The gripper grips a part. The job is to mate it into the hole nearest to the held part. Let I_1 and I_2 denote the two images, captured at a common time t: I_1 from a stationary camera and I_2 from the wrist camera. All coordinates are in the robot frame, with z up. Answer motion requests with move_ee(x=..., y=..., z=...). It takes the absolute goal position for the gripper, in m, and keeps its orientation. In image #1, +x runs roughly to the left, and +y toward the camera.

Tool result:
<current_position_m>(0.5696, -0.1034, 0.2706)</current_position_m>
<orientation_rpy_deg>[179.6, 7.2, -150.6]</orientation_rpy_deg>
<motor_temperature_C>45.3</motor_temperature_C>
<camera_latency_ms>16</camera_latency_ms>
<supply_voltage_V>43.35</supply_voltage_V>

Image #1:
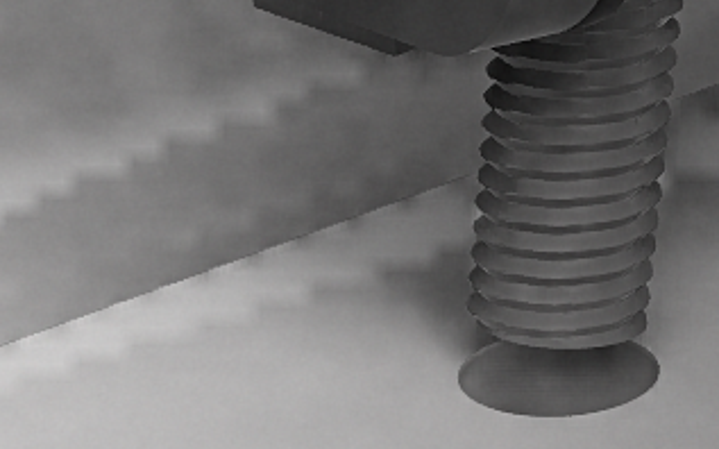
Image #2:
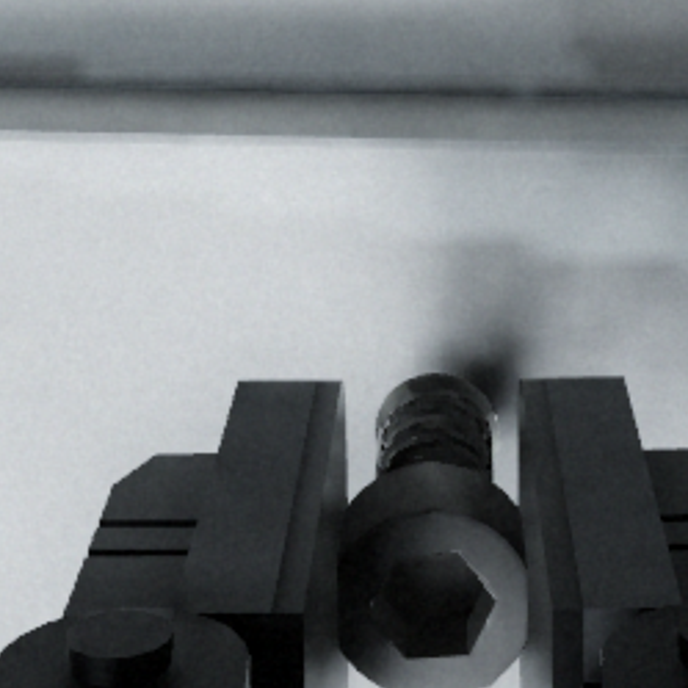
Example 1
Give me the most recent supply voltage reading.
43.35 V
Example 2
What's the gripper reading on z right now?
0.2706
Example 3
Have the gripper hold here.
move_ee(x=0.5696, y=-0.1034, z=0.2706)
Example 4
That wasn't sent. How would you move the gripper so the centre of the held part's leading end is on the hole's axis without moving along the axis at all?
move_ee(x=0.5696, y=-0.1030, z=0.2706)
